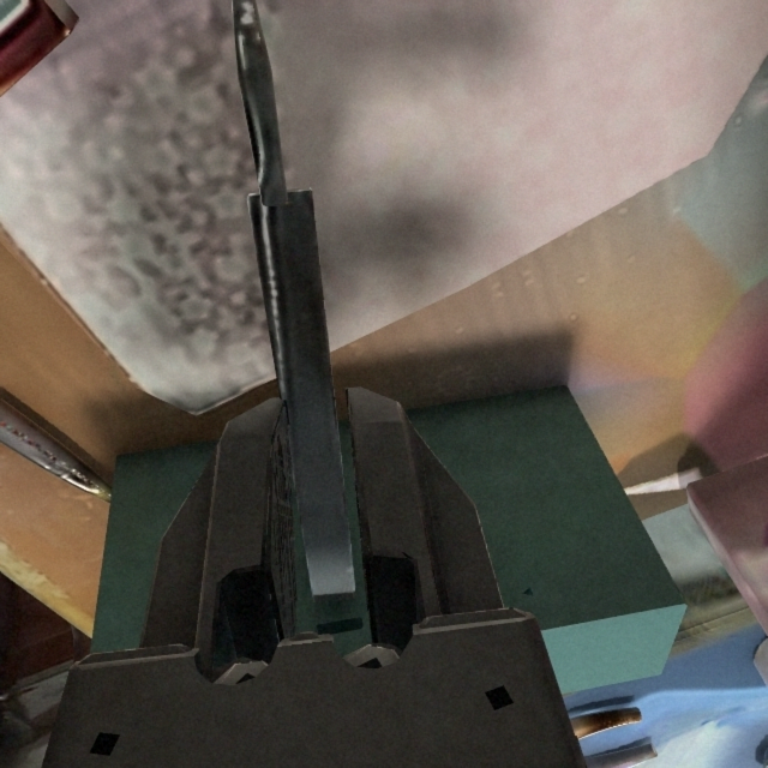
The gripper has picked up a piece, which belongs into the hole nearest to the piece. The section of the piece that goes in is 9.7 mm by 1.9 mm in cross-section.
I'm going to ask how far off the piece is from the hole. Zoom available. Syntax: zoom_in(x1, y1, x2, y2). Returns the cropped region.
zoom_in(230, 500, 400, 670)
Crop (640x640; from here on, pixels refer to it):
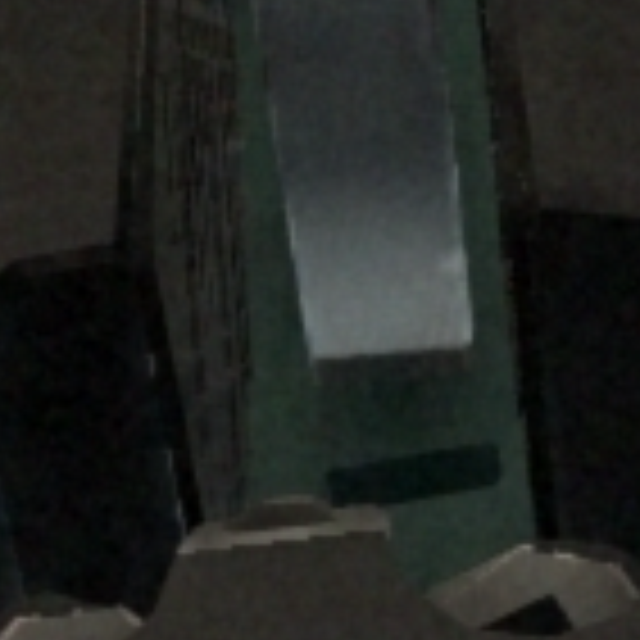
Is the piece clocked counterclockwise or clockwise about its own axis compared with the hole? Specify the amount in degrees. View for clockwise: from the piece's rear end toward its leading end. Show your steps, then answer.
Across its leading end, its midline runs from (314, 379) to (476, 363)
Matched to the hole, that would run from (314, 384) to (476, 357)
So it's rolled about 5° clockwise
=> clockwise, 5°
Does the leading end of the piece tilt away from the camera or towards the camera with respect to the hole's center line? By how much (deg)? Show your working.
Leading end at (395, 371)
20 mm back along its center line: (364, 145)
If it were straight, that would be at (360, 165)
The difference has a component of 19.1 px away from the camera
At about 14.63 px/mm, that's 19.1 / 14.63 = 1.3 mm
Its rear end leans asin(1.3 / 20) = 4° that way, so its leading end points towards the camera
=> towards, 4°
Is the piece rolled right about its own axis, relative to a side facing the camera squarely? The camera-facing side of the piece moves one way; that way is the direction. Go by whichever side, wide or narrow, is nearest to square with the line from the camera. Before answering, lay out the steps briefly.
Across its leading end, its midline runs from (314, 379) to (476, 363)
Square to the camera, that would run from (314, 384) to (476, 357)
So it's rolled about 5° left
=> no
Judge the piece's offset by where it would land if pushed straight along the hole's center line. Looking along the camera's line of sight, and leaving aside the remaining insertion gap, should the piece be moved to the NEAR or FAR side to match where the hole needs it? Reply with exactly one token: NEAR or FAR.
NEAR
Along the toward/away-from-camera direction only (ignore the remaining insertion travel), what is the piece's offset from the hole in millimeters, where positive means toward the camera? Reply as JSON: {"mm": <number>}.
{"mm": -6.5}
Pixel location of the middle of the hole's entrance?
(410, 478)
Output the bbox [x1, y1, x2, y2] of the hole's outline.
[318, 442, 501, 515]
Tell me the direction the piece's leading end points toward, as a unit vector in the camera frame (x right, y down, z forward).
[0.05, 0.80, 0.60]
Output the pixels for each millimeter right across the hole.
17.4
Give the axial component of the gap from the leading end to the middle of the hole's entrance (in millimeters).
1.1 mm
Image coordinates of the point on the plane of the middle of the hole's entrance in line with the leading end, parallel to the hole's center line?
(397, 382)
